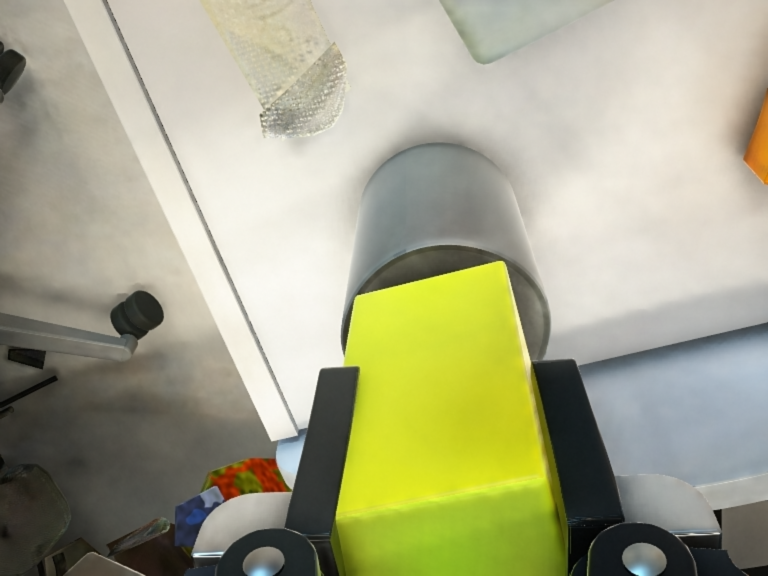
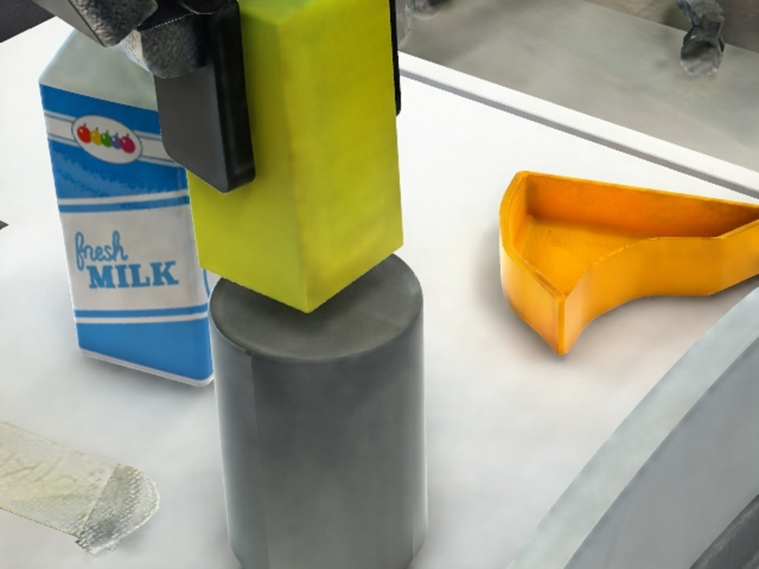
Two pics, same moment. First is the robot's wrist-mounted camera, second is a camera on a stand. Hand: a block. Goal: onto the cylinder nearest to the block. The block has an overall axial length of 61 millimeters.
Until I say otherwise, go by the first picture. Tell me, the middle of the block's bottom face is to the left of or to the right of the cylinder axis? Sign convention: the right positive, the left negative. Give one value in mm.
0.2
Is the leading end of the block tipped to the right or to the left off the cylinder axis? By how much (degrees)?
right, 1.0 deg
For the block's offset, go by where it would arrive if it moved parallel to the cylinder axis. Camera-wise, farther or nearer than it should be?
Nearer
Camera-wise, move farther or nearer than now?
Farther
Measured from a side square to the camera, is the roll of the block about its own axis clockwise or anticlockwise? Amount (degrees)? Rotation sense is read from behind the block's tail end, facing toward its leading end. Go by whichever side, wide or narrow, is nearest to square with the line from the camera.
anticlockwise, 12.7 deg
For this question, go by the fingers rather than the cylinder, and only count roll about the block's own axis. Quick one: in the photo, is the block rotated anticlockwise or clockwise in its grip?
It's rotated anticlockwise in its grip.
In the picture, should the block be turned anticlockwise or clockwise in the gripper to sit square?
clockwise
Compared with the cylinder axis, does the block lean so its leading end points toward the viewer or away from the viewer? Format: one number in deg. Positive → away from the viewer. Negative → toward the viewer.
1.5
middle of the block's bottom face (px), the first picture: (447, 340)
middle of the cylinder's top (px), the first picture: (445, 335)
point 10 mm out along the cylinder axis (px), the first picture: (447, 362)
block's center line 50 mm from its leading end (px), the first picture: (454, 522)
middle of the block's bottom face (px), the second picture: (301, 257)
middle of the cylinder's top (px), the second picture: (314, 296)
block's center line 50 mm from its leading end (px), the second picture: (279, 28)
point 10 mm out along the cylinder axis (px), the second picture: (311, 254)
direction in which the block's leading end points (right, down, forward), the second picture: [0.06, 0.83, 0.55]
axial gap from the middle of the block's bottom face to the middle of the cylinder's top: 7.6 mm
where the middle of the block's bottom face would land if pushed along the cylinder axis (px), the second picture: (303, 288)
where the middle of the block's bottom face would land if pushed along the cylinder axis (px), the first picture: (445, 320)
